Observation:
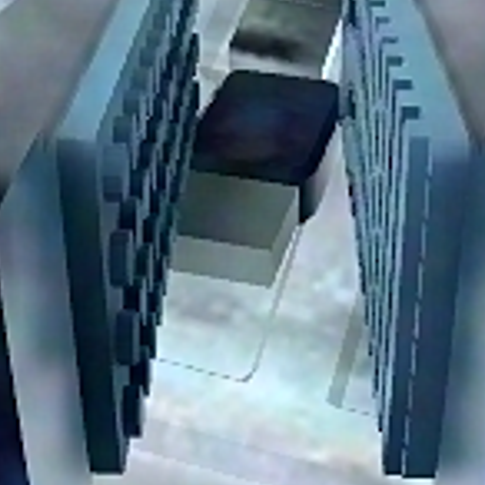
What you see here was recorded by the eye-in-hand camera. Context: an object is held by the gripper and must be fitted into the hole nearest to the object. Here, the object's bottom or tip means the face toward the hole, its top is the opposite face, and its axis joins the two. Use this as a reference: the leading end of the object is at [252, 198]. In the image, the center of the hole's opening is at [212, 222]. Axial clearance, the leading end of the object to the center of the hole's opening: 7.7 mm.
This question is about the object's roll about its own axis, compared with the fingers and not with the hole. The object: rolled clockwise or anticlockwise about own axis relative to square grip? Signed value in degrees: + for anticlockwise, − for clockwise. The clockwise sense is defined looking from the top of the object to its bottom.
-15
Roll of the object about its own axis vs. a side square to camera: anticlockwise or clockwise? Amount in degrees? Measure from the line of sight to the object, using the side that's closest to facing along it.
Clockwise, 17°
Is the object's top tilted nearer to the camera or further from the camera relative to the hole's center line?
Further
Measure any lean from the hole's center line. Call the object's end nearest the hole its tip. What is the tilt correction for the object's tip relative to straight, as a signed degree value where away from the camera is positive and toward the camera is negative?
+20°
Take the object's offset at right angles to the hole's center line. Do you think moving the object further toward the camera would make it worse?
Yes
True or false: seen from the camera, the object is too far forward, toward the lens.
True
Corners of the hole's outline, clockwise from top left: [179, 87], [337, 123], [253, 382], [74, 334]
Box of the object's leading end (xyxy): [154, 120, 345, 298]
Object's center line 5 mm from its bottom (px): [251, 158]
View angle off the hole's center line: 33°
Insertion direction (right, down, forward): [-0.01, 0.49, 0.87]
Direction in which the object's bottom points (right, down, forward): [0.00, 0.75, 0.66]
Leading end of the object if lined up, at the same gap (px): [209, 182]
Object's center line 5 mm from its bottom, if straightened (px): [251, 170]
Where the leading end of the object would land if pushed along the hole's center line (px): [253, 238]
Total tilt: 20°
